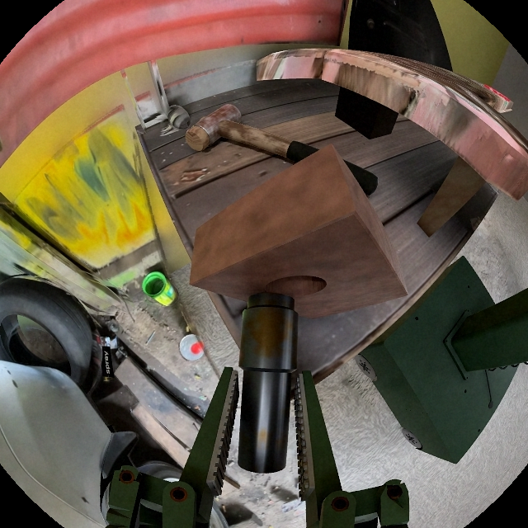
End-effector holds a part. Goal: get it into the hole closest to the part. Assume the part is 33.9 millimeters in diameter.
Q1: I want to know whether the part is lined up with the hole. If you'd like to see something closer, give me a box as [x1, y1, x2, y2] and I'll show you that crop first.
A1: [170, 220, 450, 500]
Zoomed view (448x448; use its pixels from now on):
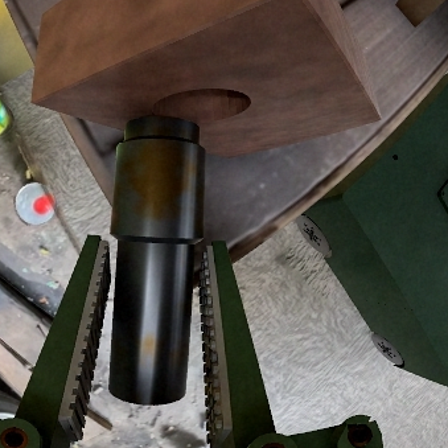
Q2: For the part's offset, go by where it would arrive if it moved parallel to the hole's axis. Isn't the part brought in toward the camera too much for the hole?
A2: No
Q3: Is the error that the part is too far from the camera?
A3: Yes
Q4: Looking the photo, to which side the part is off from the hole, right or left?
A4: Left
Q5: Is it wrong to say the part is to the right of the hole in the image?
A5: Yes
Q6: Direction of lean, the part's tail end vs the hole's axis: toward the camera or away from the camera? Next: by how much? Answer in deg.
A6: Toward, 1°
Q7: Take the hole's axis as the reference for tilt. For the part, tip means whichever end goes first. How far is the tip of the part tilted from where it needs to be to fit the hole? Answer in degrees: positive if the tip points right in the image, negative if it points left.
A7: +5°
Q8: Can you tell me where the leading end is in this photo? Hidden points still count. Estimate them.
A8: (162, 123)
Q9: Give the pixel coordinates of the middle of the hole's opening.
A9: (201, 107)
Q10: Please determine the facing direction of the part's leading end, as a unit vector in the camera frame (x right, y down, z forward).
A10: [0.06, -0.90, 0.44]
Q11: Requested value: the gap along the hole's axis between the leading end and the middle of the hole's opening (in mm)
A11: 3 mm
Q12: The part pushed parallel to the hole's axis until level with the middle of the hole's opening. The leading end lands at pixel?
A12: (162, 117)
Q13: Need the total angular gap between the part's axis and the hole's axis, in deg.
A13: 5°
